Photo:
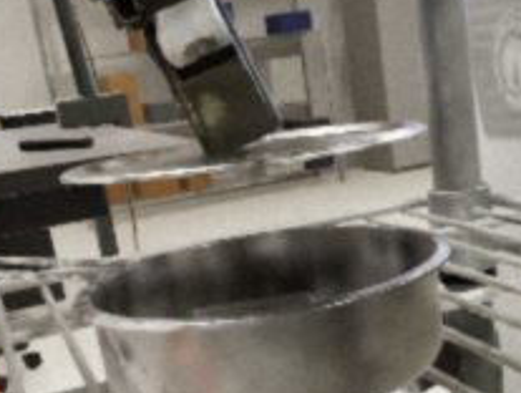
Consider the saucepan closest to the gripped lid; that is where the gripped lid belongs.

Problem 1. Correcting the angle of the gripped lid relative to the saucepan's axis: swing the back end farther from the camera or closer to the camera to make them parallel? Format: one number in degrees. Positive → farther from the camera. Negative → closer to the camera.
-1
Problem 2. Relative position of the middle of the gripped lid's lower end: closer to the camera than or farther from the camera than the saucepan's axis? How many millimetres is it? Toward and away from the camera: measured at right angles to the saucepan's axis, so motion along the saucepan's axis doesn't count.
Can't tell exactly from this view: somewhere between 14.0 mm farther and 27.0 mm farther. A closer look or another angle would help.
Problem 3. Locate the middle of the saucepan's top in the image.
[264, 263]
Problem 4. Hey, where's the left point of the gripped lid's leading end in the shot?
[64, 182]
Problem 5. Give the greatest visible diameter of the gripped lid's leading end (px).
370
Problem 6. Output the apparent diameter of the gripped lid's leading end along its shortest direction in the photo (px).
30
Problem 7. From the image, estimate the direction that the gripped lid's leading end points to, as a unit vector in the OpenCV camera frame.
[0.13, 0.96, 0.26]
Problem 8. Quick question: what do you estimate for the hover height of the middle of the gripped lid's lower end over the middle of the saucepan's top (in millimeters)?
27.0
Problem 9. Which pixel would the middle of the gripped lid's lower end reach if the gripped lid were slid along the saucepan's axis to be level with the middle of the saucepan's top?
[263, 250]
